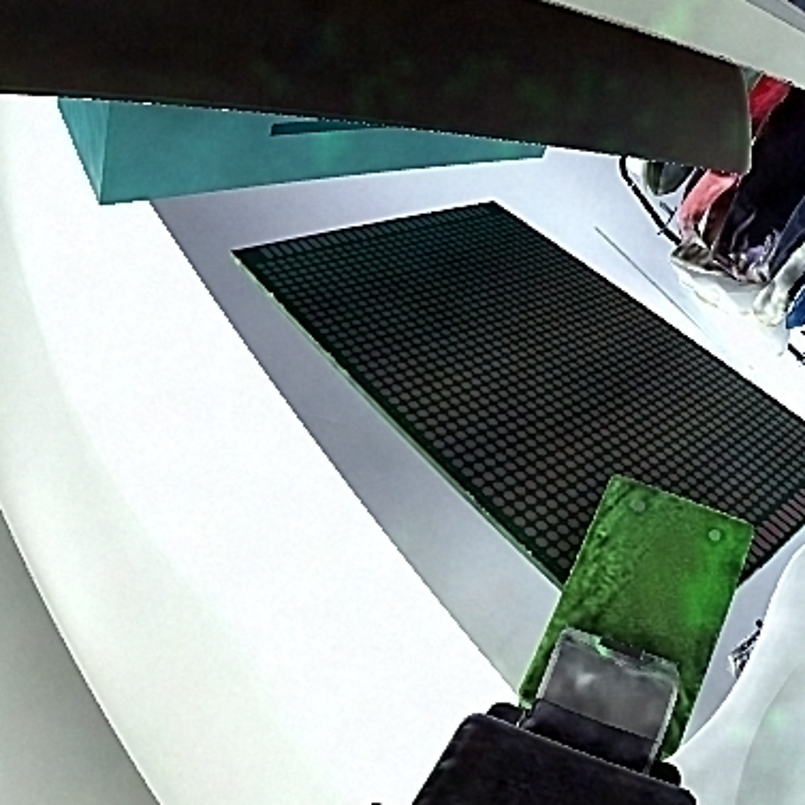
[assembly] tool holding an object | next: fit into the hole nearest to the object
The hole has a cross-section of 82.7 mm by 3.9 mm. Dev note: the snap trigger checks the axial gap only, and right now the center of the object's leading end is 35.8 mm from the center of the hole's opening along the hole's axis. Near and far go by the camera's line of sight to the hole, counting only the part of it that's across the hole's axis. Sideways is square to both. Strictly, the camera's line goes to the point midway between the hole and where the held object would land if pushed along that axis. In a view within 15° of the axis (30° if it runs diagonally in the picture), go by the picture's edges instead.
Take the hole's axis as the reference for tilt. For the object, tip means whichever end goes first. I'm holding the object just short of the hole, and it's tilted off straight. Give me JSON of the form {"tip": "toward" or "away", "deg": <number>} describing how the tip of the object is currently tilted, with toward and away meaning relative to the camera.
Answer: {"tip": "away", "deg": 5}
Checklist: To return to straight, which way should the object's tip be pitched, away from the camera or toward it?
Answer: The tip should be pitched 5° toward the camera.
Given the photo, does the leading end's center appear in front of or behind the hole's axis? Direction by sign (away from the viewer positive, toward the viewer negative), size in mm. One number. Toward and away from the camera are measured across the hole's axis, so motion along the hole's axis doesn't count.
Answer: -16.9
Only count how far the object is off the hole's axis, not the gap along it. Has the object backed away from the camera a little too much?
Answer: No
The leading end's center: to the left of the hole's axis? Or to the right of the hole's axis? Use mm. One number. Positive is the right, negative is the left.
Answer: -22.7
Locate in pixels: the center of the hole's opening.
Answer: (400,121)
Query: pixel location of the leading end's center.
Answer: (376,224)
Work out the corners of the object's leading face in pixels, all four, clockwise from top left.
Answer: (230,250), (493,200), (492,205), (229,256)
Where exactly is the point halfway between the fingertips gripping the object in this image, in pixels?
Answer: (668,528)
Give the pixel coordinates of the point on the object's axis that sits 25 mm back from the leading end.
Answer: (439,275)
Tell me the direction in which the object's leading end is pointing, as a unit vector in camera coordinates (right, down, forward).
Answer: [-0.66, -0.52, 0.54]
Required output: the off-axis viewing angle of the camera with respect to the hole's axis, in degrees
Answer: 48
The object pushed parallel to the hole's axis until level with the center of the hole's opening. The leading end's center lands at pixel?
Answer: (311,143)
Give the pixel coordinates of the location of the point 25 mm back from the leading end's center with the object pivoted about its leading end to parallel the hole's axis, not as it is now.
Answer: (430,292)
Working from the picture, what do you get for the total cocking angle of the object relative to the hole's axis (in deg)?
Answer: 11
